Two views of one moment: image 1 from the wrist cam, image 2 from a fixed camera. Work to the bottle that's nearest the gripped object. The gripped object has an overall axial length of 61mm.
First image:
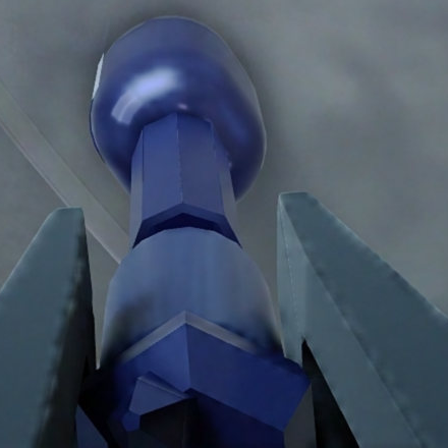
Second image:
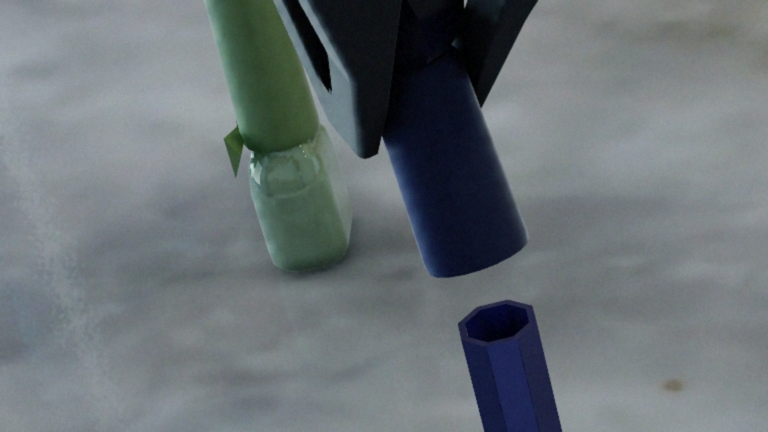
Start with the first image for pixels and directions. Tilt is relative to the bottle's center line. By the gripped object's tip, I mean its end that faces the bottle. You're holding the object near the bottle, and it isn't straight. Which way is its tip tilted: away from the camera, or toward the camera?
away
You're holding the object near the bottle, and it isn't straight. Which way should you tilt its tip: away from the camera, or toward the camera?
toward
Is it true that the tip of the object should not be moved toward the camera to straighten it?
No
